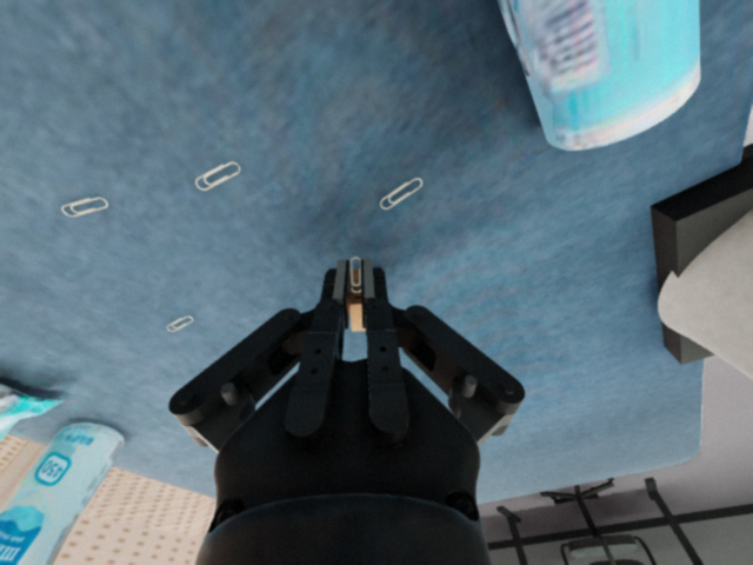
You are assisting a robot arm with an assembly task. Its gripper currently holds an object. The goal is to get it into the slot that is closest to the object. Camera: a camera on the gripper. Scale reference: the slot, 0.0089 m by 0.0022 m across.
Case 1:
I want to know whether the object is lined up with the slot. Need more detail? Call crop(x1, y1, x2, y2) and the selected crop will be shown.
crop(280, 230, 400, 350)
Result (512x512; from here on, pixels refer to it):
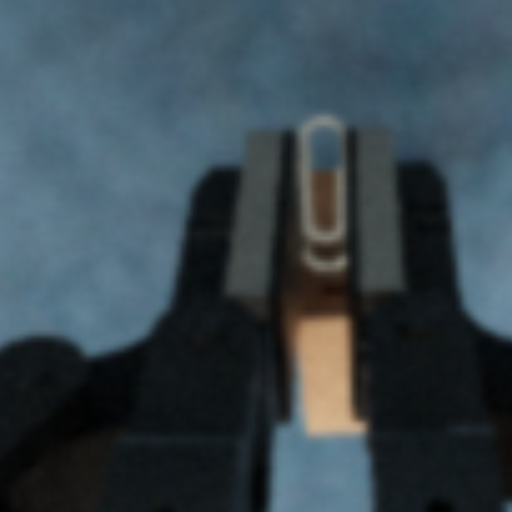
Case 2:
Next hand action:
Tilt the object's back end 2 degrees away from the viewer, pivoting on its leading end. Move the object 3.0 mm to the right and 4.6 mm toward the viewer. Then push it straight in.
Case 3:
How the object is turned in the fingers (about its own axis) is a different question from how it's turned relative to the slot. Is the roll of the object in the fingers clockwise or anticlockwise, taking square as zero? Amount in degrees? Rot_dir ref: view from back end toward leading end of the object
Unclear from this view: somewhere between 19 degrees clockwise and 14 degrees anticlockwise. A closer look or another angle would help.
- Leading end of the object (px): [328, 269]
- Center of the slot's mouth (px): [349, 289]
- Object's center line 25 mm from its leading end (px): [321, 139]
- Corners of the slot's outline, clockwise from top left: [319, 285], [378, 283], [379, 293], [319, 295]
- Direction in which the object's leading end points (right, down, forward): [0.00, 0.75, 0.66]
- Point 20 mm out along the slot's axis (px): [343, 183]
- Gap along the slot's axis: 0.2 mm
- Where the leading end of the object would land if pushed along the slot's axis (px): [328, 270]
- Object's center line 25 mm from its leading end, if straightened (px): [318, 135]
